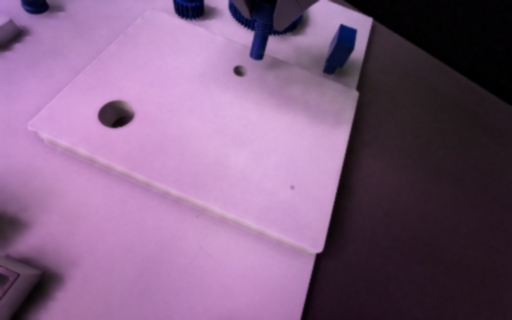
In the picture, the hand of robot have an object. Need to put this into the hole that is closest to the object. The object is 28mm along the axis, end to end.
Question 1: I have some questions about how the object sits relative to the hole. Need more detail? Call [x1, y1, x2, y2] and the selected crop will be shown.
[200, 0, 320, 120]
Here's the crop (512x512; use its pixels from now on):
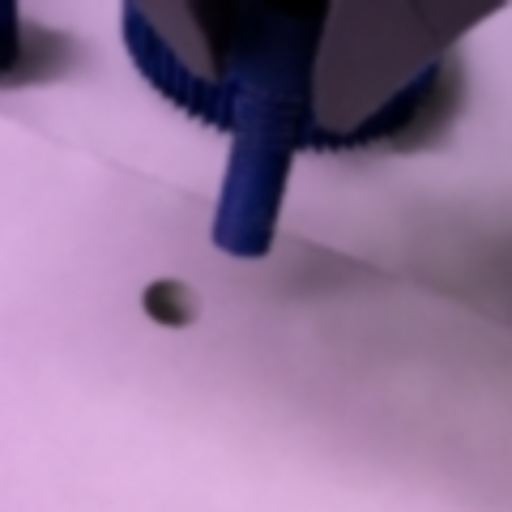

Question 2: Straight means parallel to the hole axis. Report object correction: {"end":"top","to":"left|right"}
{"end":"top","to":"left"}

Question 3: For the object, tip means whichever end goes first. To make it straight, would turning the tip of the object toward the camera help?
No

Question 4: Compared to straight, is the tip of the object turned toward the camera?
Yes

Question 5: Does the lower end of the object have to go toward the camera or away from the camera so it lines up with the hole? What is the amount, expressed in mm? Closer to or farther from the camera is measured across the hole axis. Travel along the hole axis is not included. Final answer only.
Toward, 1.2 mm

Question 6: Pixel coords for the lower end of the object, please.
(240, 242)

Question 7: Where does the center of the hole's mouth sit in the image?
(174, 302)

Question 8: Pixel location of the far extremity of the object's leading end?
(240, 228)

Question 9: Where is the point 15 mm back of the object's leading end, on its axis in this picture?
(267, 124)

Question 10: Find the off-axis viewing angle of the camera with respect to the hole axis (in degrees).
46°

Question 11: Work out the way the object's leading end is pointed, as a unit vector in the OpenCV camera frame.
[-0.23, 0.63, 0.75]

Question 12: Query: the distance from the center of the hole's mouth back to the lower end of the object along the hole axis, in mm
11.1 mm

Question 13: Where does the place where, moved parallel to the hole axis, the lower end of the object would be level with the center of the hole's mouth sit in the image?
(228, 305)

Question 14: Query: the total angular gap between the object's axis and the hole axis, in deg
16°
